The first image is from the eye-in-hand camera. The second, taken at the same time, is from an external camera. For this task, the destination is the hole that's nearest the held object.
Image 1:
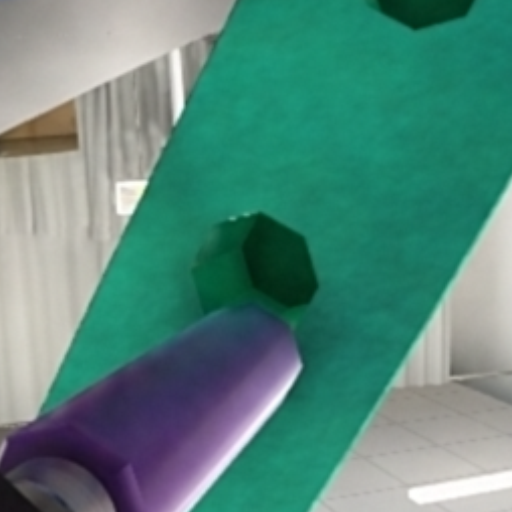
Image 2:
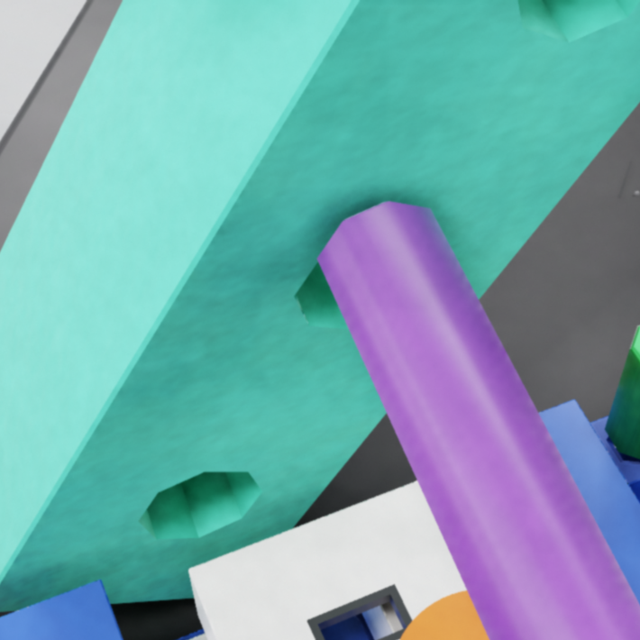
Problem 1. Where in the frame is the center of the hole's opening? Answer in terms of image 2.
x=364, y=283
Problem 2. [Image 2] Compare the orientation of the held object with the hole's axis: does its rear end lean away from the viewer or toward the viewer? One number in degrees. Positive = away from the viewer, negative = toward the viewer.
0
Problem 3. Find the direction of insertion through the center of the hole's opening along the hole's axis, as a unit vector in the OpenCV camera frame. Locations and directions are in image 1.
[0.37, -0.29, 0.88]
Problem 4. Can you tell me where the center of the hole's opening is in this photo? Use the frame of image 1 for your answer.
x=253, y=277
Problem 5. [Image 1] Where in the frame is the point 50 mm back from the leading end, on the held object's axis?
x=148, y=441
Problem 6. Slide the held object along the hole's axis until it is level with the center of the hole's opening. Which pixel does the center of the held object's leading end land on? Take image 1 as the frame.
x=252, y=351
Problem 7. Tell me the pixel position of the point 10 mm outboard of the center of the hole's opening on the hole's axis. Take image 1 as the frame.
x=238, y=285
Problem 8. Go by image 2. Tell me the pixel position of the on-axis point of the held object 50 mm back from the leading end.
x=513, y=521
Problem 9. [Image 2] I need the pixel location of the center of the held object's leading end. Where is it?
x=375, y=240
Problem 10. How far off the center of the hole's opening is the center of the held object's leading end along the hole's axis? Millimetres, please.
3 mm
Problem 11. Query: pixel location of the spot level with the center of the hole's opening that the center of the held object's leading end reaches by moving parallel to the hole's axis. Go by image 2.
x=369, y=226
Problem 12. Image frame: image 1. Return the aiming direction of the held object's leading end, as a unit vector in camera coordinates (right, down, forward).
[0.38, -0.29, 0.88]
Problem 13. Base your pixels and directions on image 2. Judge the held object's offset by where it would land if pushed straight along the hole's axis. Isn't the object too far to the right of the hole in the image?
Yes
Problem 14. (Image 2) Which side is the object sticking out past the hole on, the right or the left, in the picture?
right
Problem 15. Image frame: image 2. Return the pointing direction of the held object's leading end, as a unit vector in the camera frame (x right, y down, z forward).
[-0.39, -0.77, 0.51]
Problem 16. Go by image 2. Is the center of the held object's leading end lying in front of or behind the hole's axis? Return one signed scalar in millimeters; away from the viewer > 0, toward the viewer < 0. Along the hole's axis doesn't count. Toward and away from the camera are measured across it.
-13
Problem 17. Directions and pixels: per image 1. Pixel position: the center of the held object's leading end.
x=249, y=355
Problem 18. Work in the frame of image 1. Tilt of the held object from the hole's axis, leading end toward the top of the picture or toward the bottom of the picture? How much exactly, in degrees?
0°
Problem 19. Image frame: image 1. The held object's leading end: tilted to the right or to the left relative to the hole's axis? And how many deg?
0°
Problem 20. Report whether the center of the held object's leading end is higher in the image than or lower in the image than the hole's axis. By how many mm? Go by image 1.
Lower, 13 mm
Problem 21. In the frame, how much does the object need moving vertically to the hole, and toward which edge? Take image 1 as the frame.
13 mm, toward the top edge
